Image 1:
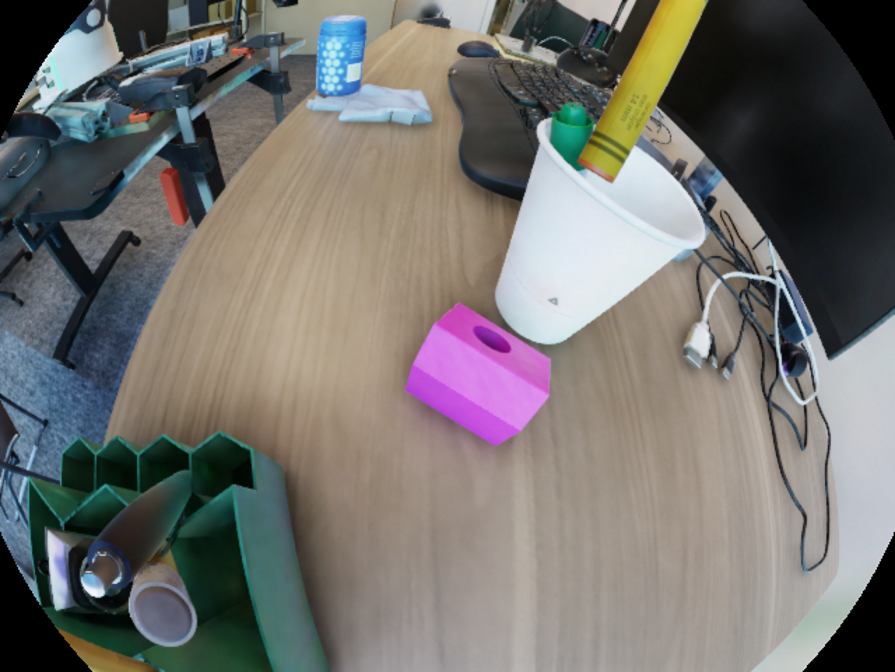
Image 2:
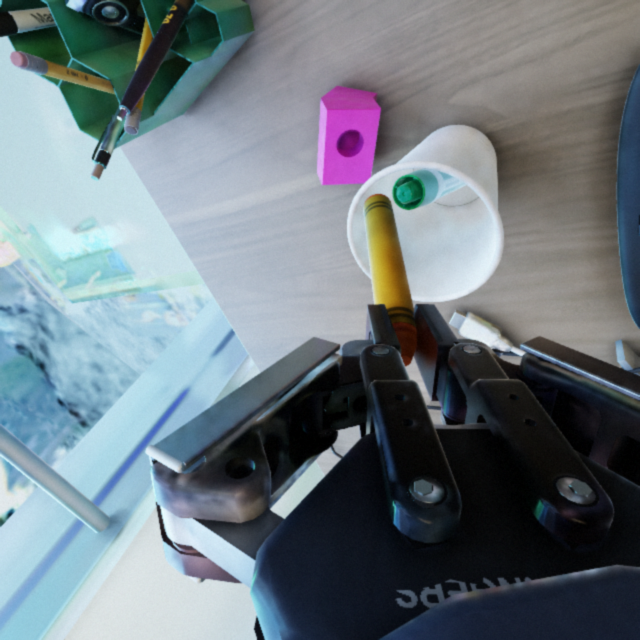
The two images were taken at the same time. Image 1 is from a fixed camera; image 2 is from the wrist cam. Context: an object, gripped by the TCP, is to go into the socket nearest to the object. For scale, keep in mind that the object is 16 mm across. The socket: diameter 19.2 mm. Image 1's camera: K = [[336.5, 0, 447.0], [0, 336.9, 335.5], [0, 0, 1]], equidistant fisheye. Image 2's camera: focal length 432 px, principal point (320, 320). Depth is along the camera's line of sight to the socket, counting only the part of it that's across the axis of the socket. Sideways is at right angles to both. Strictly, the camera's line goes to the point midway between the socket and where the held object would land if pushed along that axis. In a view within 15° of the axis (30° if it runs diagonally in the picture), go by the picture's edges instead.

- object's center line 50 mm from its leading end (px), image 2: (386, 259)
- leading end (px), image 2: (377, 206)
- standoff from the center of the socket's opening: 80.5 mm
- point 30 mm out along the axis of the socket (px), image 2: (360, 163)
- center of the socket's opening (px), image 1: (492, 339)
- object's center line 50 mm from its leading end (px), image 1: (650, 68)
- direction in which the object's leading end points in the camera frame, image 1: [-0.37, 0.72, 0.58]
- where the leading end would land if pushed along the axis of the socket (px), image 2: (345, 145)
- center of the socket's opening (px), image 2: (350, 143)
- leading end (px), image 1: (594, 173)
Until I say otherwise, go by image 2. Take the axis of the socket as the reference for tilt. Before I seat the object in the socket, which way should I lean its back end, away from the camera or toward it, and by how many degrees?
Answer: Away from the camera, by 6 degrees.
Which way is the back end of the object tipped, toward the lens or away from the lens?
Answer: Toward the lens
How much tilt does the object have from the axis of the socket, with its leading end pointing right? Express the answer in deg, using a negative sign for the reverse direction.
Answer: 9
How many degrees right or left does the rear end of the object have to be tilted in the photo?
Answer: 9° right.
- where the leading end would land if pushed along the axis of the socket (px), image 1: (492, 342)
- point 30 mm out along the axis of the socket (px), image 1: (528, 280)
